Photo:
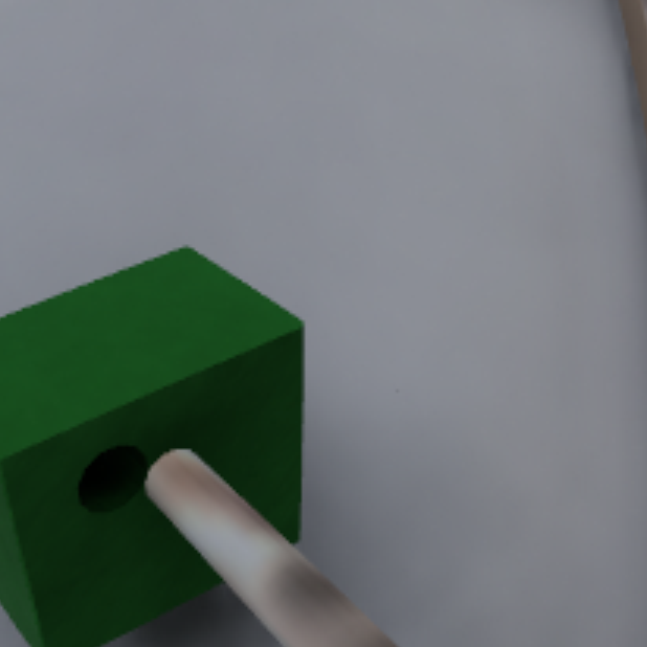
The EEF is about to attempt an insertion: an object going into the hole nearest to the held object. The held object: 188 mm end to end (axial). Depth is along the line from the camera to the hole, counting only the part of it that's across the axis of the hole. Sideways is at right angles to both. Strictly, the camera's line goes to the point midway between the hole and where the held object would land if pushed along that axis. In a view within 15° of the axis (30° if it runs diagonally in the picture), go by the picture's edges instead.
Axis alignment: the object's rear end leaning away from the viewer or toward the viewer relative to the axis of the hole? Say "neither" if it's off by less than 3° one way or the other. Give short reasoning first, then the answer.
If it were straight, the object would be seen about 49° from end-on
It's seen about 50° from end-on
Its rear end leans 50 - 49 = 1° away from the viewer, so its leading end points toward the viewer
So: neither
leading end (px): (172, 475)
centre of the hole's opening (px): (113, 479)
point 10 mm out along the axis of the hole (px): (151, 520)
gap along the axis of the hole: 5.8 mm
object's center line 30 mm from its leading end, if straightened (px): (311, 612)
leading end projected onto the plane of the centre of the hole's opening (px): (149, 453)
